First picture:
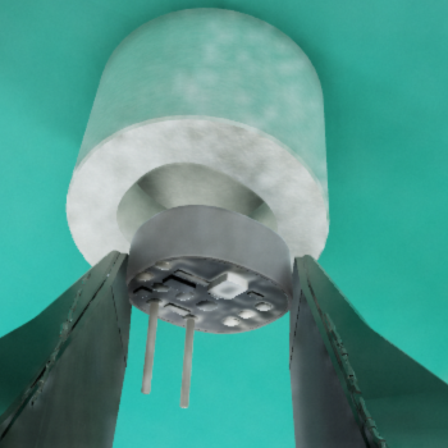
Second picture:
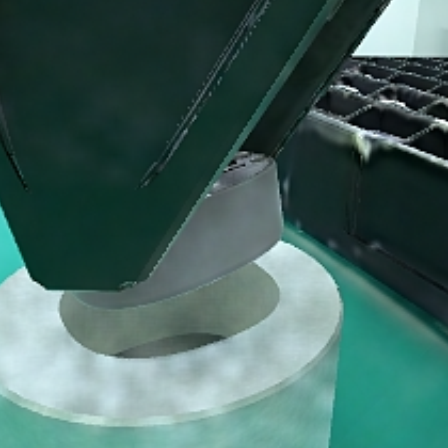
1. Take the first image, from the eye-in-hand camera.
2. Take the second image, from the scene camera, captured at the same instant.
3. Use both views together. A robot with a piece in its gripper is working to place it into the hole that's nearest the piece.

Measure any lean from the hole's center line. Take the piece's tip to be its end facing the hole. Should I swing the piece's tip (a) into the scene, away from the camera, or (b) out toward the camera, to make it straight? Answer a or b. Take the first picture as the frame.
a
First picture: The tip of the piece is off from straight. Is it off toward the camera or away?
toward
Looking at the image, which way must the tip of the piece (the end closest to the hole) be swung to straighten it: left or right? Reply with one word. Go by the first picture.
right
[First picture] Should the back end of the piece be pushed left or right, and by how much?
Left, 2°
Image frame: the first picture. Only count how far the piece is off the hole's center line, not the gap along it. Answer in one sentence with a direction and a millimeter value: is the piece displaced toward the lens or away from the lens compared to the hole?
It is displaced 3 mm toward the lens.
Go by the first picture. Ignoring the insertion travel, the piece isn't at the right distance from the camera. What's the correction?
Move it farther from the camera.
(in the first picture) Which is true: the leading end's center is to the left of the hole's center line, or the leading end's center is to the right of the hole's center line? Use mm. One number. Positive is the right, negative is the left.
3
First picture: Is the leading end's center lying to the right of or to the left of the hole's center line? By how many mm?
3 mm right
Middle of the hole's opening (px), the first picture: (197, 224)
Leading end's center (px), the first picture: (211, 243)
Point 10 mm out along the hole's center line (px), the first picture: (192, 264)
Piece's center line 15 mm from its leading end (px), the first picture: (206, 323)
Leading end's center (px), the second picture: (182, 258)
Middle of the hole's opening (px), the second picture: (175, 293)
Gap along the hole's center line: 7 mm
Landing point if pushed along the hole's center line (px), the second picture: (181, 309)
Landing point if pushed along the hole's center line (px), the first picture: (214, 214)
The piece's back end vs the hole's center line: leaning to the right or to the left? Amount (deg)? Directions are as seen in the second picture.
14° left
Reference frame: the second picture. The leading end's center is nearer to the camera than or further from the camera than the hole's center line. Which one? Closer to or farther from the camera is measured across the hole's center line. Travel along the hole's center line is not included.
Nearer
